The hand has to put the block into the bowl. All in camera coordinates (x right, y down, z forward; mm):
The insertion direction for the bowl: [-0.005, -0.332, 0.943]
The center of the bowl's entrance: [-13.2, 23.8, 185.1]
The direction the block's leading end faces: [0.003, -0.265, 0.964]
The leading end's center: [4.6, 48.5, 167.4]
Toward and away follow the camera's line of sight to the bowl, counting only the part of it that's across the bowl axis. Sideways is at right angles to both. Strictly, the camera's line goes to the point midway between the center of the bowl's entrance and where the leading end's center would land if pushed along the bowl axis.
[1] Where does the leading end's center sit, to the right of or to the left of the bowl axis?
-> Right
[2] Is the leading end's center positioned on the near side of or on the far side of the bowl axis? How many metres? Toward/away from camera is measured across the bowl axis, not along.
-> Far side, 0.017 m
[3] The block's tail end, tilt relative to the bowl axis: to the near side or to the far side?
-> Near side
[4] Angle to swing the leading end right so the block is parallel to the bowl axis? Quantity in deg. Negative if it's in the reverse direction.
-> -0.6
